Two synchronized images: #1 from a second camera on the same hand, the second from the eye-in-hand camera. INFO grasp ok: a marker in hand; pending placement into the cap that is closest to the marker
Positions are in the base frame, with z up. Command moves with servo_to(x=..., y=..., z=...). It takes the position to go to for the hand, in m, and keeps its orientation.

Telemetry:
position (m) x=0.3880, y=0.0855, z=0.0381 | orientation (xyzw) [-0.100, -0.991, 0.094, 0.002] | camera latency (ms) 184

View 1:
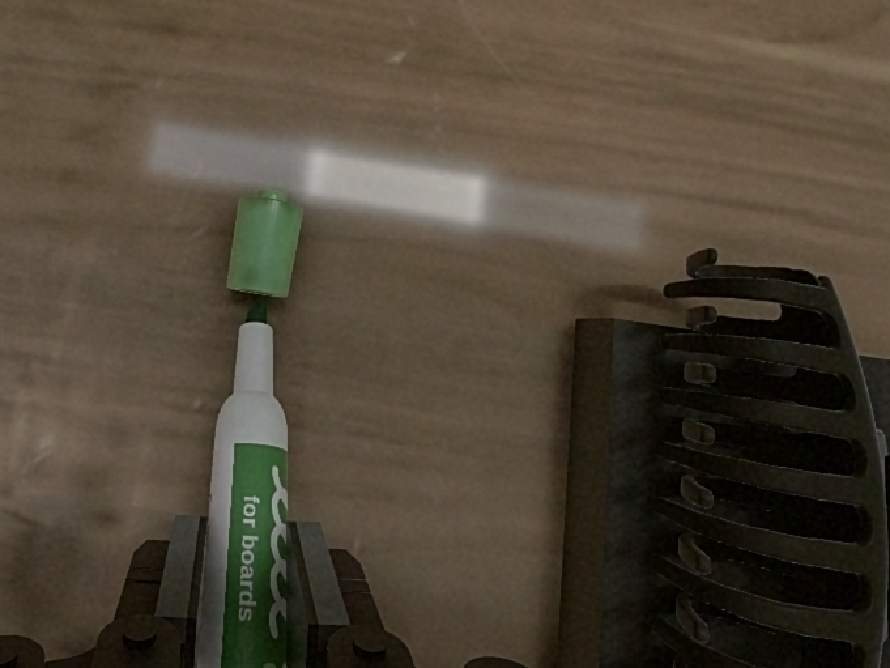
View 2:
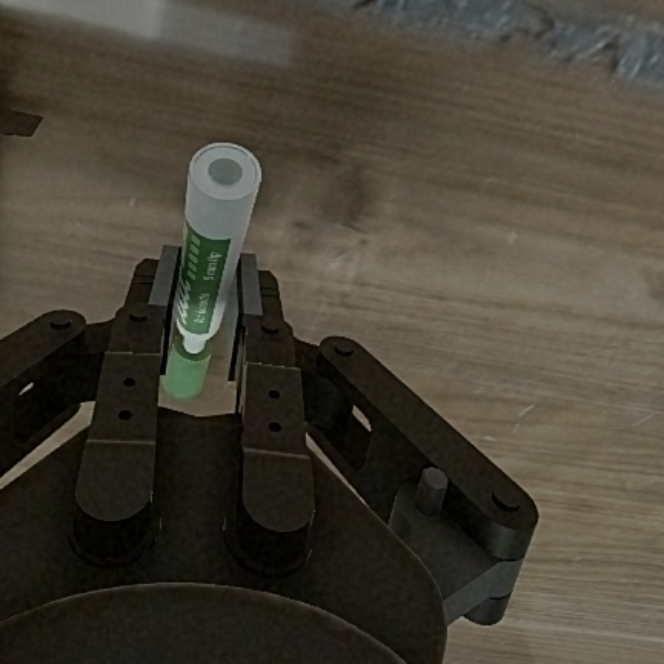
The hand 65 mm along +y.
servo_to(x=0.3880, y=0.1505, z=0.0381)
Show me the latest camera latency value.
184 ms
